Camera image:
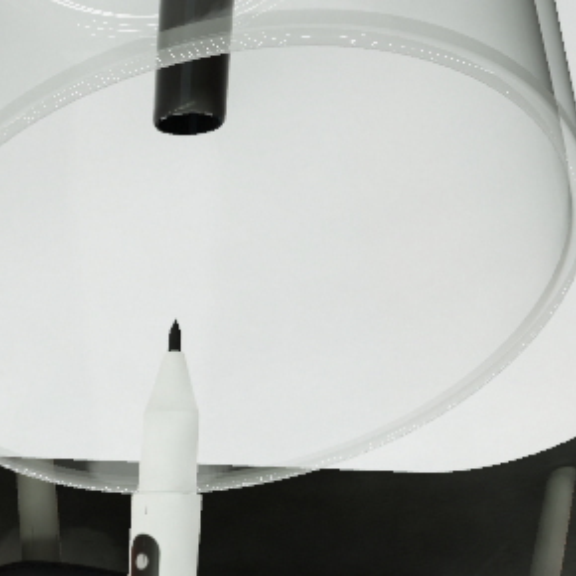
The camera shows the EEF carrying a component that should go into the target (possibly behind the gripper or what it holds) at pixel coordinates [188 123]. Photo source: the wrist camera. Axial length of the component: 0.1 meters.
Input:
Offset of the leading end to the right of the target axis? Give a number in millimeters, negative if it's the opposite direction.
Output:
-0.3
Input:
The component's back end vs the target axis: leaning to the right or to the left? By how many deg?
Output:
right, 0.3°
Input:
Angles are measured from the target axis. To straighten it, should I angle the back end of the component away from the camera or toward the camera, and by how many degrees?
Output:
Away from the camera, 4.7 degrees
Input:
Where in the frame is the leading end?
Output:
(175,317)
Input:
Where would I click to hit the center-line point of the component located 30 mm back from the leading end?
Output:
(165,522)
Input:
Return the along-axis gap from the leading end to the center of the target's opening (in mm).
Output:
25.4 mm
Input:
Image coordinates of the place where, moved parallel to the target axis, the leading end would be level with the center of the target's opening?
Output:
(186,124)
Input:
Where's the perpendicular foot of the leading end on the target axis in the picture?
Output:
(177,317)
